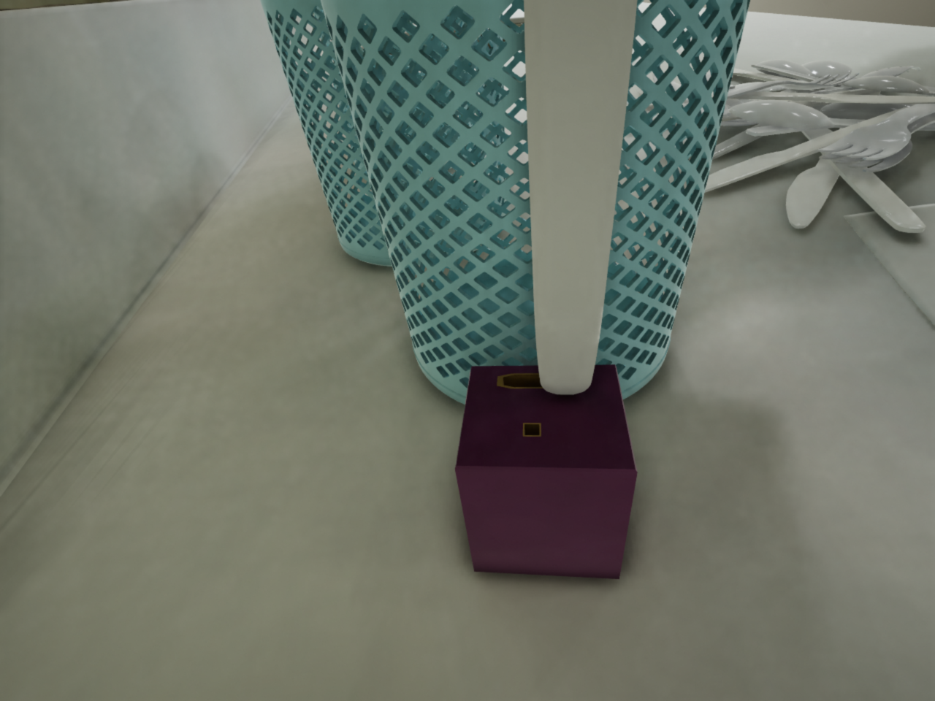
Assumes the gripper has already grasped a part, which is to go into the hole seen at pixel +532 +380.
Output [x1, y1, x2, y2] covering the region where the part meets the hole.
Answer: [440, 190, 660, 410]
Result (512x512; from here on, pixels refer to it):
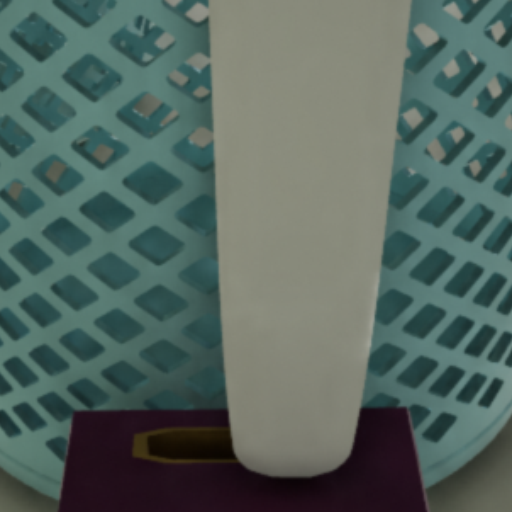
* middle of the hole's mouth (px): (214,444)
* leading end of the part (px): (291,469)
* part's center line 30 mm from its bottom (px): (298,127)
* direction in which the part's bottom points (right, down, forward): [0.10, 0.79, 0.60]
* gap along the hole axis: 0.6 mm
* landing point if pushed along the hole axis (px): (291,475)
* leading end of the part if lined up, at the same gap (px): (214,439)
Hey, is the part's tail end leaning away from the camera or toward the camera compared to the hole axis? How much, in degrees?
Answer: away, 1°
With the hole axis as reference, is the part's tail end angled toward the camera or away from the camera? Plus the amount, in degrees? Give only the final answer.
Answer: away, 1°
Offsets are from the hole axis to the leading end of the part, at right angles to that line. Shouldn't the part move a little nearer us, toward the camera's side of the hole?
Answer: No
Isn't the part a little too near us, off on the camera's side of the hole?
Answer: Yes
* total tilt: 1°
